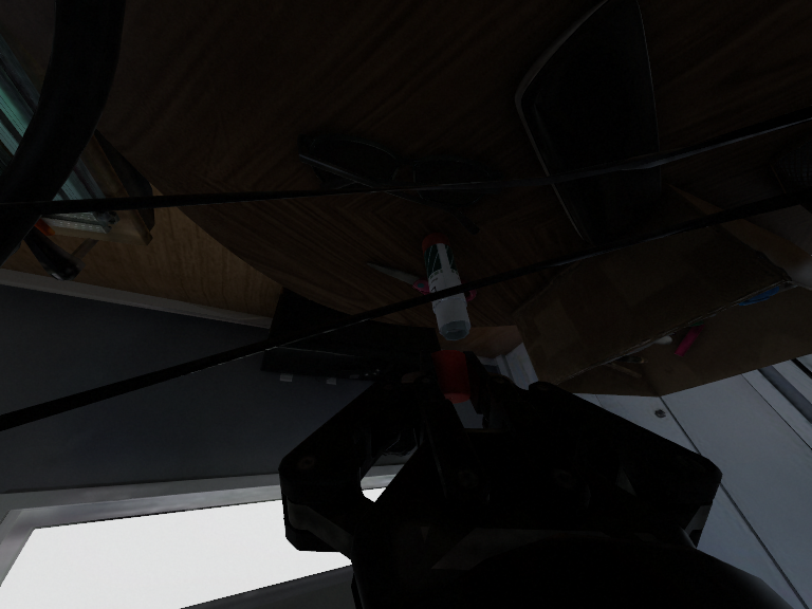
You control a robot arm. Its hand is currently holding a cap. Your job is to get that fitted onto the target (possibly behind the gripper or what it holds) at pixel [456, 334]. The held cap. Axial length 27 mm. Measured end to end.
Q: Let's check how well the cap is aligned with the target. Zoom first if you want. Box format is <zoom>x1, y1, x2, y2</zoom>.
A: <zoom>370, 300, 500, 430</zoom>
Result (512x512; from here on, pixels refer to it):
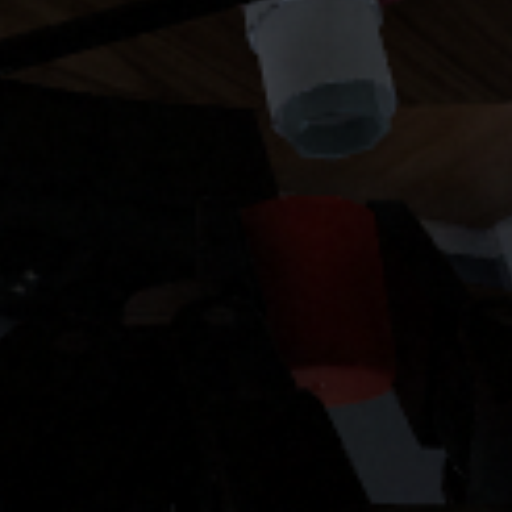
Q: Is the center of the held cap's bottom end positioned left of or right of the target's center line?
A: Left
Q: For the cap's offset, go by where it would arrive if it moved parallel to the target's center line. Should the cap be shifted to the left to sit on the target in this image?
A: No
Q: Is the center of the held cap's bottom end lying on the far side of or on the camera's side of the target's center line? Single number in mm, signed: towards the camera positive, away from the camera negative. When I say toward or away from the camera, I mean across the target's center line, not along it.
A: 3
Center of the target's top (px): [338, 134]
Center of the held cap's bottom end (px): [299, 228]
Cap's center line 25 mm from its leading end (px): [315, 378]
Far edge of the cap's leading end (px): [307, 257]
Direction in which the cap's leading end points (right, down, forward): [0.00, -0.81, 0.59]
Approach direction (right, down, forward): [-0.08, -0.80, 0.60]
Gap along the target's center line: 18 mm
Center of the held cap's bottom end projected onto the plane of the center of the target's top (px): [282, 135]
